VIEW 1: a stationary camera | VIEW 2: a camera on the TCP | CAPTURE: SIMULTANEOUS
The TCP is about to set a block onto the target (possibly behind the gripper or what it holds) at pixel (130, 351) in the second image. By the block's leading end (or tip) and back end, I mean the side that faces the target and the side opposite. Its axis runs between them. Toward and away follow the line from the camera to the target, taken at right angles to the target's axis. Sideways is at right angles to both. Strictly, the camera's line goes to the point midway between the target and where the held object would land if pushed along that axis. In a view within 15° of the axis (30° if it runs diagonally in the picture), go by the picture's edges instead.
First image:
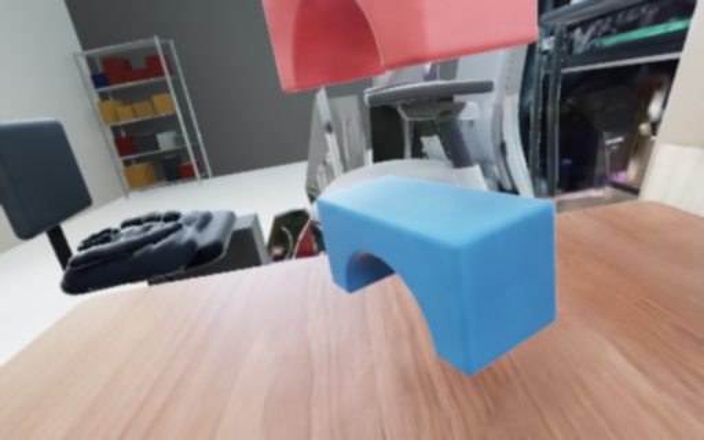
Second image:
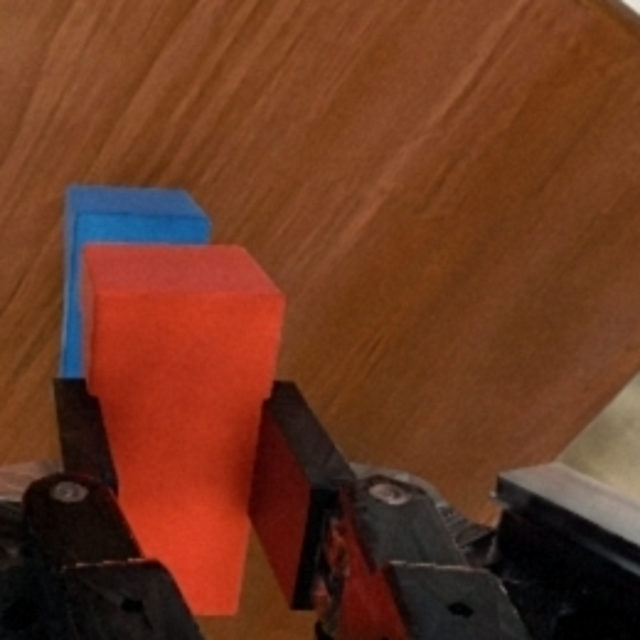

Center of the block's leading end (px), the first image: [386, 72]
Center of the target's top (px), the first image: [412, 198]
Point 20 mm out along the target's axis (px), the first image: [401, 119]
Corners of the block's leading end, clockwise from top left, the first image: [282, 94], [423, 63], [541, 41], [367, 77]
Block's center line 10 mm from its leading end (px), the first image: [379, 26]
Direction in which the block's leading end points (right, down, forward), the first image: [0.18, 0.93, 0.32]
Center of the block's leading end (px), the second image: [148, 396]
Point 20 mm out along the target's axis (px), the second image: [142, 386]
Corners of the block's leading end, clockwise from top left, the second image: [81, 240], [245, 244], [206, 532], [63, 529]
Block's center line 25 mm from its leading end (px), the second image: [168, 456]
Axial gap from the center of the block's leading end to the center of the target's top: 31 mm
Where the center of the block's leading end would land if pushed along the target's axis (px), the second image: [127, 340]
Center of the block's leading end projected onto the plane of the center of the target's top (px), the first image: [404, 197]

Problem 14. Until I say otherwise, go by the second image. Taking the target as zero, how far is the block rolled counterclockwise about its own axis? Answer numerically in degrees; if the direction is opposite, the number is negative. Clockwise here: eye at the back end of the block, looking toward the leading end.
1

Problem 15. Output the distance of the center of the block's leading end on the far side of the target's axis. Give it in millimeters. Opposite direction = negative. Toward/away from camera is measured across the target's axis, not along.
-3

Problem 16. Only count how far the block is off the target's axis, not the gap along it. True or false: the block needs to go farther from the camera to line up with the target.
True

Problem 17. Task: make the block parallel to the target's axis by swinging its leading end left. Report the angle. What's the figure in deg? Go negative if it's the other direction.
1
